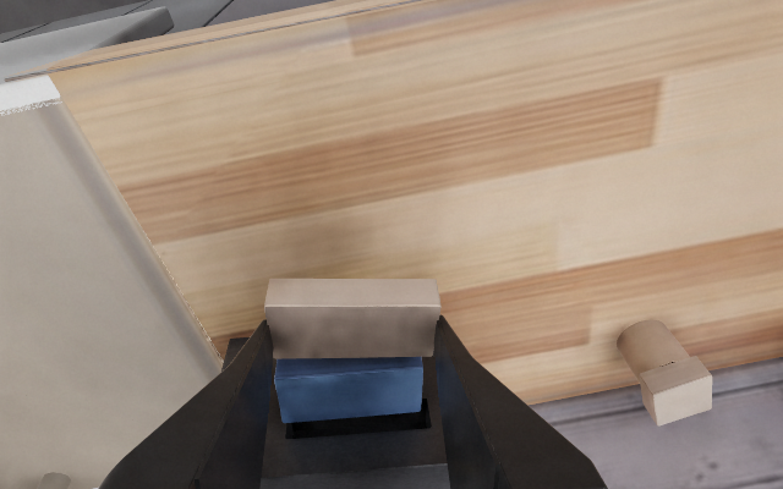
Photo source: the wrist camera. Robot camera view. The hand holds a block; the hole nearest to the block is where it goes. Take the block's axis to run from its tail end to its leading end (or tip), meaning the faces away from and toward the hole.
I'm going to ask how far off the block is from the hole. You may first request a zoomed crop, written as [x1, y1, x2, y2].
[140, 209, 420, 489]
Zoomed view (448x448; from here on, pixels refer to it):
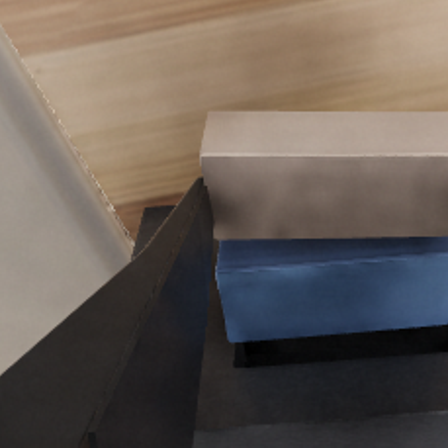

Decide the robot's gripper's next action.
Tilt the block's tail end 3° to the left and 5° further from the camera, pivoting on its leading end. Move the block 3.3 mm nearer to the camera. Then push it straight in.

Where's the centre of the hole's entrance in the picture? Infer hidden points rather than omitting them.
(350, 334)

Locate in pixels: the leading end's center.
(343, 216)

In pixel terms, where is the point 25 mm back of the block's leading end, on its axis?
(343, 143)

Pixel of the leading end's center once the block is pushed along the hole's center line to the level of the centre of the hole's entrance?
(351, 323)

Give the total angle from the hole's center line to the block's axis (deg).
6°
